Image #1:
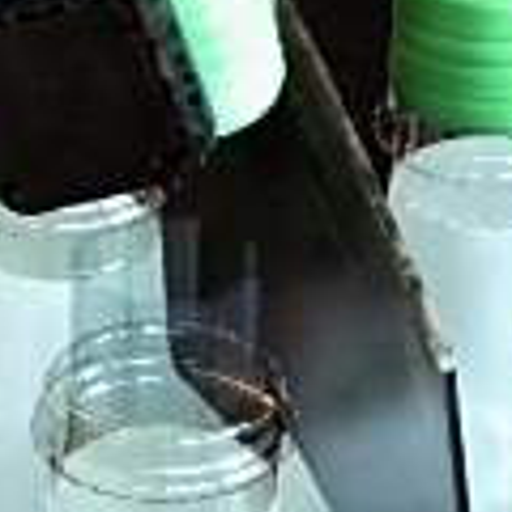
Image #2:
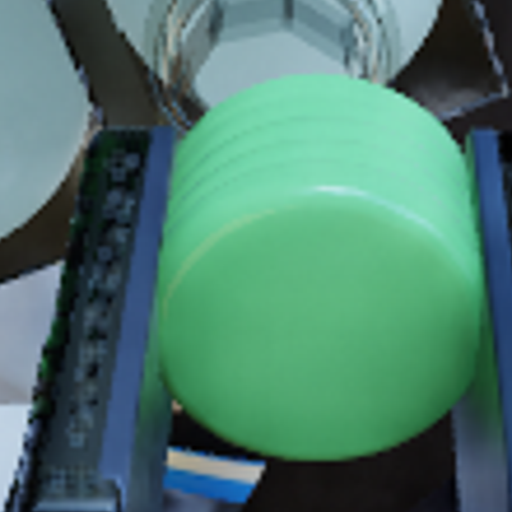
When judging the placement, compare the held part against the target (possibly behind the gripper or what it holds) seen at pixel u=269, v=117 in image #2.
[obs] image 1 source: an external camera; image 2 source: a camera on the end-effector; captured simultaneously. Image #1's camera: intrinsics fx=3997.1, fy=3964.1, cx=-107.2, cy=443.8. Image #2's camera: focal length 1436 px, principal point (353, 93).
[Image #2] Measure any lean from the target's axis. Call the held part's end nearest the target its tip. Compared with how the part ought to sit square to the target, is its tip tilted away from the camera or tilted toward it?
Toward it
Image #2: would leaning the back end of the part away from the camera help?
no
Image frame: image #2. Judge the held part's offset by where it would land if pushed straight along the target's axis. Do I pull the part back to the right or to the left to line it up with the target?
left
